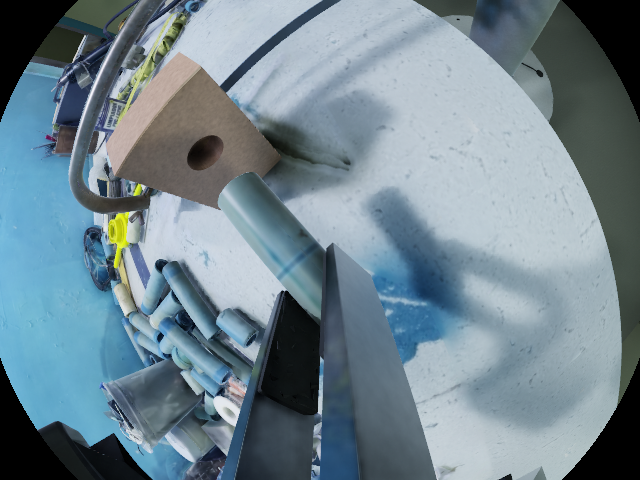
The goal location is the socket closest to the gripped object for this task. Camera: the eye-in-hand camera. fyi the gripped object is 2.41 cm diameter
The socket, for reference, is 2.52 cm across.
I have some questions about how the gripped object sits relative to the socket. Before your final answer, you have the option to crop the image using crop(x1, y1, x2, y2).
crop(50, 60, 340, 350)
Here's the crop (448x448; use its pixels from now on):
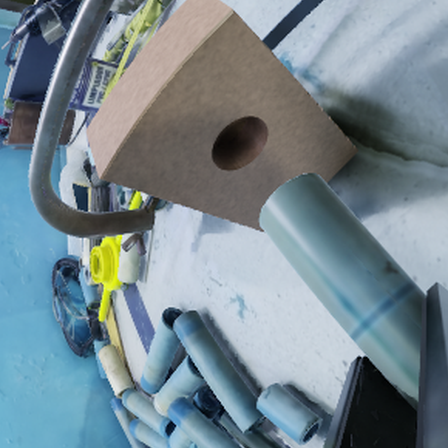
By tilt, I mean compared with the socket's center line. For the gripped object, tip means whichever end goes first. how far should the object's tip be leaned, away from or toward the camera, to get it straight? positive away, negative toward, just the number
+6°
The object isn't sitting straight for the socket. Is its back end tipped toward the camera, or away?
Away
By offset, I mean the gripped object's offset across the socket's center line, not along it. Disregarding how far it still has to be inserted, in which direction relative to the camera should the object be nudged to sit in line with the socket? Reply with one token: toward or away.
away
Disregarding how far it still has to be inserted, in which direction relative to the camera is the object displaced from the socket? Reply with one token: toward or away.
toward
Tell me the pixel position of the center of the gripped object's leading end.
(290, 201)
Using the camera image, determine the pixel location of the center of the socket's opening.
(240, 144)
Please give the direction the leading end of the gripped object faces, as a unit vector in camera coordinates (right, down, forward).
[-0.67, -0.74, 0.08]
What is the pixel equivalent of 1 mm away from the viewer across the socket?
1.7
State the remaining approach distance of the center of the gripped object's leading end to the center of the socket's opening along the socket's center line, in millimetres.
42.2 mm
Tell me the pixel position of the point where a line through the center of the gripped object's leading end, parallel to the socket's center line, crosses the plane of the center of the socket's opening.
(231, 131)
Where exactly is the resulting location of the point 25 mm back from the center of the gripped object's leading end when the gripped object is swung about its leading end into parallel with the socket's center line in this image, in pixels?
(339, 256)
